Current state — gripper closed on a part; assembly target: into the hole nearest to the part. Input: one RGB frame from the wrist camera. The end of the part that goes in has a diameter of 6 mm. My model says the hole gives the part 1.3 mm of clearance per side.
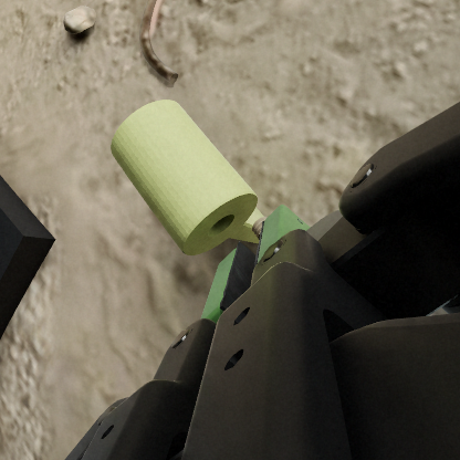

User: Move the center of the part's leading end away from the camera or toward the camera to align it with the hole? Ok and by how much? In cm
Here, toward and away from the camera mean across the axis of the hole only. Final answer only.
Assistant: 0.28 cm toward

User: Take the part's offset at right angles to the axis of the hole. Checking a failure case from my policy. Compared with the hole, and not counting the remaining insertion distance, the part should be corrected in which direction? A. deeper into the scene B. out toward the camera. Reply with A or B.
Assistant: B

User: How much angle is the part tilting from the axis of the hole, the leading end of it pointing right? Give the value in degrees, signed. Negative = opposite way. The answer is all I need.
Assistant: +4

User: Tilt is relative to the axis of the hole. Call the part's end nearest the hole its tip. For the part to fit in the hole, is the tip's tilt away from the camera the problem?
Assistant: Yes

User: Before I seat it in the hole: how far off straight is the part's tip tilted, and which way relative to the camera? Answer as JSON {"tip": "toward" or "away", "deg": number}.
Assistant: {"tip": "away", "deg": 11}
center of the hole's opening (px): (221, 225)
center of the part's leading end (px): (260, 222)
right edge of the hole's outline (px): (234, 215)
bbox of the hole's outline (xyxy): [207, 214, 234, 236]
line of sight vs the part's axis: 62°
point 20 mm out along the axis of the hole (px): (269, 283)
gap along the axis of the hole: 0.54 cm
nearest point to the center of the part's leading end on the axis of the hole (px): (233, 240)
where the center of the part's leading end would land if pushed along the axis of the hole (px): (247, 208)
